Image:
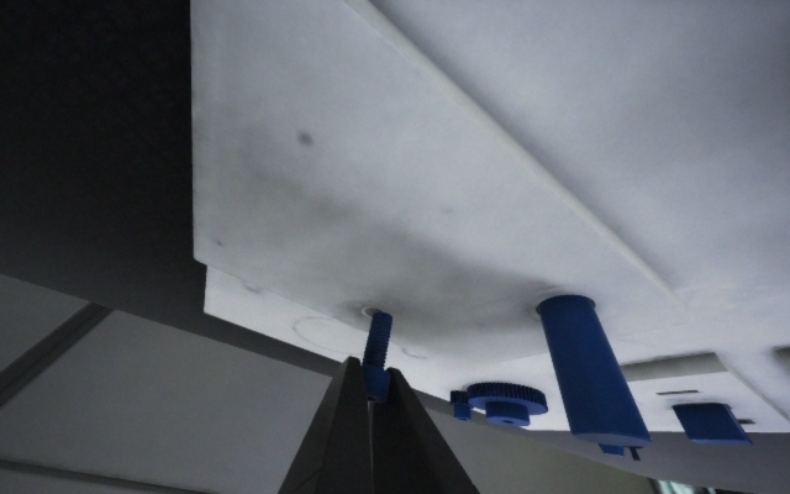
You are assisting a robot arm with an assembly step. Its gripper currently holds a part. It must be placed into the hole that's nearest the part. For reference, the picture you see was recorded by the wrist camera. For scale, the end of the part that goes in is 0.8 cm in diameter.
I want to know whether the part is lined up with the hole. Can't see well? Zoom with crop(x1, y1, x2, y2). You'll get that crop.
crop(300, 250, 470, 420)
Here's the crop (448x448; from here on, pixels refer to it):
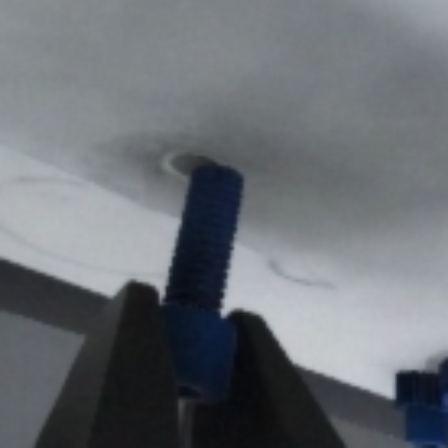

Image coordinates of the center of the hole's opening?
[195, 167]

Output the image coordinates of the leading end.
[218, 177]

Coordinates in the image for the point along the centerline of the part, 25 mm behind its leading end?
[180, 363]

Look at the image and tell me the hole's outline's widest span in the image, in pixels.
52 px

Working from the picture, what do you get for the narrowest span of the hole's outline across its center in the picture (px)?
24 px

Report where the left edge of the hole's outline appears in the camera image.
[170, 162]

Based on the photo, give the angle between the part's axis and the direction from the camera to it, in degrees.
64°

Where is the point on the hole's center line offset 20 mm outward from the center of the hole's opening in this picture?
[167, 288]

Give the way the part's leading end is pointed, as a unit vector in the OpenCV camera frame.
[0.15, -0.73, 0.67]

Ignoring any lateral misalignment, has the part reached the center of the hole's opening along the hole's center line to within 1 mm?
No

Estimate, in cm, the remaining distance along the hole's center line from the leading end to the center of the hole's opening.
0.7 cm

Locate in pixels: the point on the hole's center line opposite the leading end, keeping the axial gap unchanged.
[186, 206]

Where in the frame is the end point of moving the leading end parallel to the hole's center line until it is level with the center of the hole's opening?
[227, 135]

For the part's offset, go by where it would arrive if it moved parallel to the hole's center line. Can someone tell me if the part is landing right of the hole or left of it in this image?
It's landing right of it.

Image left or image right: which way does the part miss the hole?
Image right

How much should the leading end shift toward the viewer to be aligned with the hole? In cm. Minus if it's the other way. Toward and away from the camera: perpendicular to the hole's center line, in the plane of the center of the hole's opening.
-1.3

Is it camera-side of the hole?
Yes.

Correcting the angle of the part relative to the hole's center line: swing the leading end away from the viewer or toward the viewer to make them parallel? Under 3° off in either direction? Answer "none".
none
